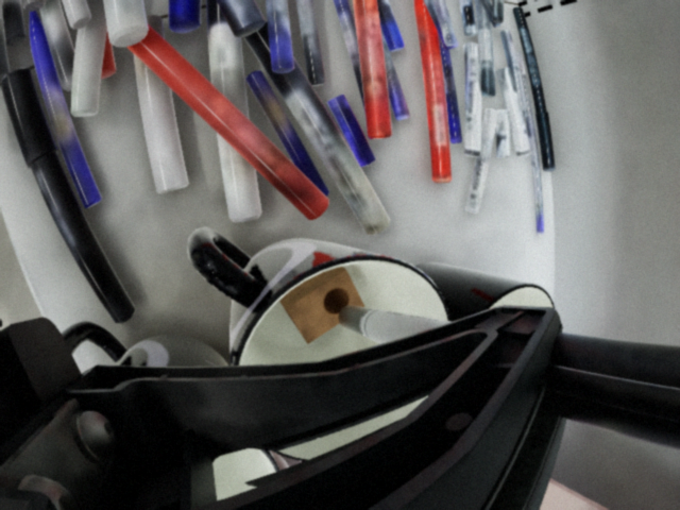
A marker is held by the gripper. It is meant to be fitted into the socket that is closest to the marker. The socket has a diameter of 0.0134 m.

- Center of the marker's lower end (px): (349, 316)
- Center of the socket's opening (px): (336, 301)
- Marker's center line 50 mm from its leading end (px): (403, 332)
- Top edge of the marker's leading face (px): (348, 304)
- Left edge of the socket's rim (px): (323, 303)
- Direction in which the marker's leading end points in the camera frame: [-0.29, 0.07, 0.96]
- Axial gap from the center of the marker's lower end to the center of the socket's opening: 29 mm
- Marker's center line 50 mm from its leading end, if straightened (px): (415, 376)
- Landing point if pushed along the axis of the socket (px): (325, 294)

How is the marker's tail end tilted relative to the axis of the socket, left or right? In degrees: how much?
Left, 5°

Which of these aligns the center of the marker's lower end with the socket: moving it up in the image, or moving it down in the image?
Down

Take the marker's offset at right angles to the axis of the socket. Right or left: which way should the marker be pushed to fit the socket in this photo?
It should be pushed to the right.

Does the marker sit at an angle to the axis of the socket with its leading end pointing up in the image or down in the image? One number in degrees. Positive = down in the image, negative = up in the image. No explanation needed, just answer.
17

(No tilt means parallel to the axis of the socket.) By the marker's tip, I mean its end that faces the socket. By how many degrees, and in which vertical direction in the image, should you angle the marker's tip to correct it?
17° up
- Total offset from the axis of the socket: 7 mm
